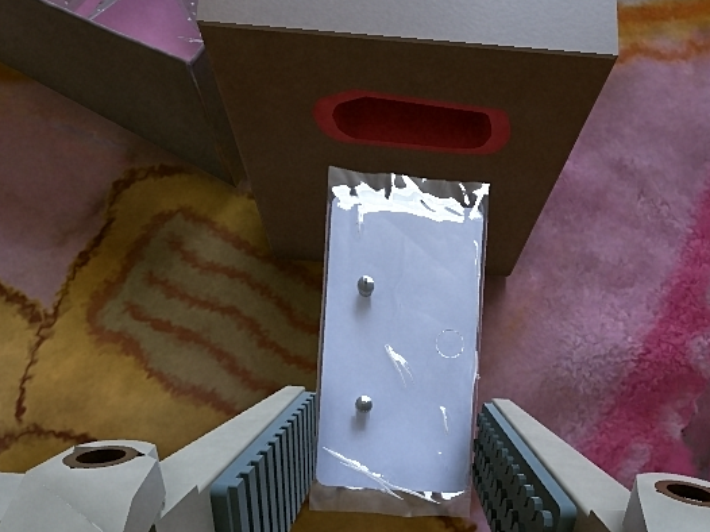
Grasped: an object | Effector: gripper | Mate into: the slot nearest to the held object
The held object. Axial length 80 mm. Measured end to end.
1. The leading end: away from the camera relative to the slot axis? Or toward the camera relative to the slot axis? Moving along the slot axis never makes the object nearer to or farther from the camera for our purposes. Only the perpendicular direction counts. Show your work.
Leading end at (410, 175), slot at (413, 124)
Gap along the axis ≈ 21.8 mm
Pushed straight in, it lands at (412, 94)
Its miss has a component of 29.5 px toward the camera
Scale that way ≈ 4.12 px/mm
Offset = 29.5 / 4.12 = 7.2 mm
=> Toward
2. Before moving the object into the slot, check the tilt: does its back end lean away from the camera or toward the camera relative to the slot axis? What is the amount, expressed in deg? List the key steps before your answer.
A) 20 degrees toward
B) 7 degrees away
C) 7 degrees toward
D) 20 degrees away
Leading end at (410, 175)
50 mm back along its center line: (396, 386)
If it were straight, that would be at (403, 377)
The difference has a component of 10.9 px away from the camera
At about 1.77 px/mm, that's 10.9 / 1.77 = 6.2 mm
Its back end leans asin(6.2 / 50) = 7° that way, so its leading end points toward the camera
=> B
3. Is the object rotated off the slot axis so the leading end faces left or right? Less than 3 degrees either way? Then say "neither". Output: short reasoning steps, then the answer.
Leading end at (410, 175)
50 mm back along its center line: (396, 386)
If it were straight, that would be at (403, 377)
The difference has a component of 6.6 px left
At about 4.38 px/mm, that's 6.6 / 4.38 = 1.5 mm
Its back end leans asin(1.5 / 50) = 2° that way, so its leading end points right
=> neither
